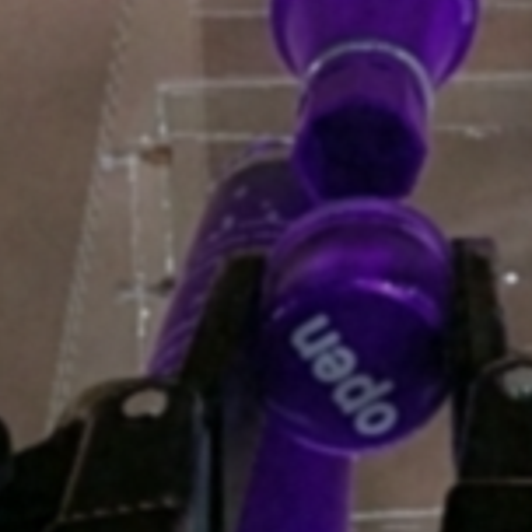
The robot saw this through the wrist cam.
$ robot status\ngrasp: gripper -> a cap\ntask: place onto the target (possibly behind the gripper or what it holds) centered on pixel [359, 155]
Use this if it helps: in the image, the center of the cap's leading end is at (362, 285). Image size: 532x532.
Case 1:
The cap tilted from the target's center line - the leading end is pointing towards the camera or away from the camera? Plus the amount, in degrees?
1 deg away
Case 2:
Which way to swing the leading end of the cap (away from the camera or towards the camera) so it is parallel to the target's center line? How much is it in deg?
1 deg towards
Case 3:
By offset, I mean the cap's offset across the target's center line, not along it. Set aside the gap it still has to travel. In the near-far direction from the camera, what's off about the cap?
It's too far from the camera.
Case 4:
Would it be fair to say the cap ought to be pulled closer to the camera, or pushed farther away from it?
pulled
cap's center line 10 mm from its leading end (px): (357, 332)
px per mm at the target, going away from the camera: 5.2
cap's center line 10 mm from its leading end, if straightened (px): (358, 333)
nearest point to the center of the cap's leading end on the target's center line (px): (348, 260)
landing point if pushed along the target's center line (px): (371, 177)
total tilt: 2 deg
